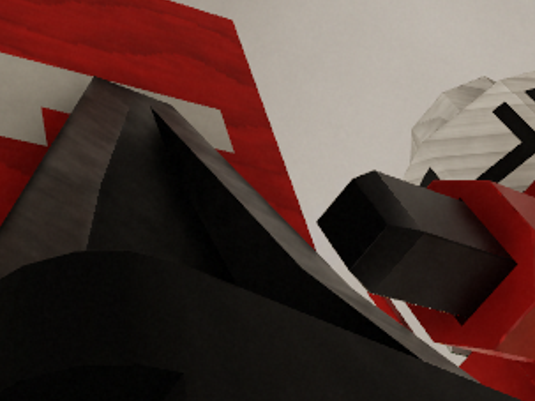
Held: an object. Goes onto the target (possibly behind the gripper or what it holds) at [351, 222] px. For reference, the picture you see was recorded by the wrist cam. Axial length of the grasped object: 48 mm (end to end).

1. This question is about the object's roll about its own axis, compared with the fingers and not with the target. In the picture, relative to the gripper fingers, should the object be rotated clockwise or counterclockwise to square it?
It should be rotated counterclockwise.

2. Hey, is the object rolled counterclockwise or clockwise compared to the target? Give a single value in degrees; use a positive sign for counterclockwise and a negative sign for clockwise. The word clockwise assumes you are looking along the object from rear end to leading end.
-9

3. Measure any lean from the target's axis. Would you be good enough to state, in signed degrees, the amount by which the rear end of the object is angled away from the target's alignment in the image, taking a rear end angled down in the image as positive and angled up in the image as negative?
+3°

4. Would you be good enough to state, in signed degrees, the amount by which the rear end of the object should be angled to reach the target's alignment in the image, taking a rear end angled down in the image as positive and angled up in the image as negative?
-3°

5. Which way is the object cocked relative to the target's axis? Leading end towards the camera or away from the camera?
towards

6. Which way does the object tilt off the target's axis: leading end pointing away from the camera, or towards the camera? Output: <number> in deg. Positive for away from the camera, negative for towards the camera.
-6

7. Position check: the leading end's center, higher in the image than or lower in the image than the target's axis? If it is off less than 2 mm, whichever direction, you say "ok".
ok

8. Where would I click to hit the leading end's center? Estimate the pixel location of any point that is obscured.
(233, 186)

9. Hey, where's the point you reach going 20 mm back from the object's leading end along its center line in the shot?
(105, 157)

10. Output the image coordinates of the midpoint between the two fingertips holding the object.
(77, 152)

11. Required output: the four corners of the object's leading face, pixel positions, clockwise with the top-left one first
(233, 19), (337, 304), (232, 383), (156, 98)

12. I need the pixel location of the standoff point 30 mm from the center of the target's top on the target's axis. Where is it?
(205, 177)

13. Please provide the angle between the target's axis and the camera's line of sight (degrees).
37

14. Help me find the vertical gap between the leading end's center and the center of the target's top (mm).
24.7

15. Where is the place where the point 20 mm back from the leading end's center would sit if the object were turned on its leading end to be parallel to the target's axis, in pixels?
(119, 151)

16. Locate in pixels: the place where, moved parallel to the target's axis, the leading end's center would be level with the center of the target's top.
(350, 222)

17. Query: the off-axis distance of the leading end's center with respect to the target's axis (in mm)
0.1
